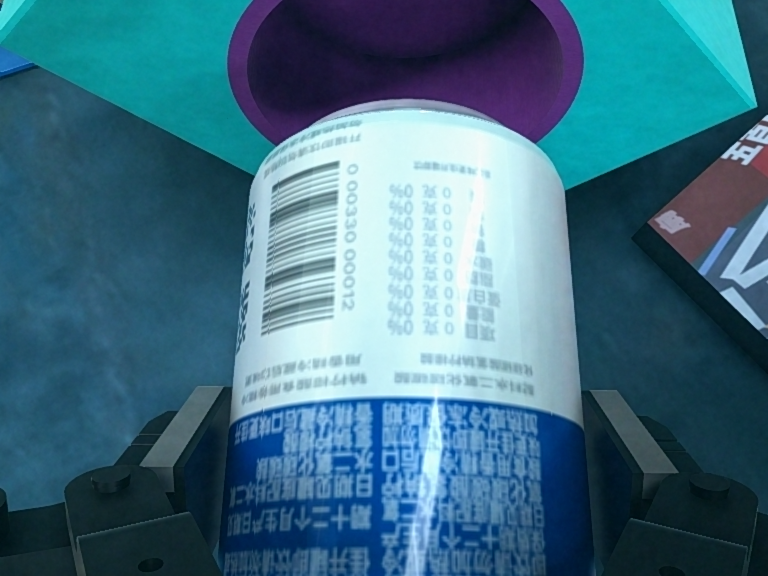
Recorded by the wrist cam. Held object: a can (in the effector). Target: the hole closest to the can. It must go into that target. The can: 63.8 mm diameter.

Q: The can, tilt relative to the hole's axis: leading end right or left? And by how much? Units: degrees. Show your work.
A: Leading end at [406, 165]
50 mm back along its center line: [405, 397]
If it were straight, that would be at [406, 392]
The difference has a component of 1.3 px left
At about 5.4 px/mm, that's 1.3 / 5.4 = 0.2 mm
Its tail end leans asin(0.2 / 50) = 0° that way
=> 0 degrees

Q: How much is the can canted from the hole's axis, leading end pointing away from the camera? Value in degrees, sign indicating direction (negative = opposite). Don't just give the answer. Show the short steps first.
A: Leading end at [406, 165]
50 mm back along its center line: [405, 397]
If it were straight, that would be at [406, 392]
The difference has a component of 5.7 px away from the camera
At about 1.69 px/mm, that's 5.7 / 1.69 = 3.4 mm
Its tail end leans asin(3.4 / 50) = 4° that way, so its leading end points towards the camera
=> -4
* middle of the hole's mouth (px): [404, 86]
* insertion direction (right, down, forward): [0.01, -0.90, 0.44]
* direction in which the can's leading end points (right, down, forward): [0.01, -0.93, 0.37]

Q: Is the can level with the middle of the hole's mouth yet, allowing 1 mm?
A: no
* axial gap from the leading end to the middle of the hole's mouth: 21.2 mm
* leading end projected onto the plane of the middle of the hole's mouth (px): [406, 86]
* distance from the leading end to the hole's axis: 0.4 mm
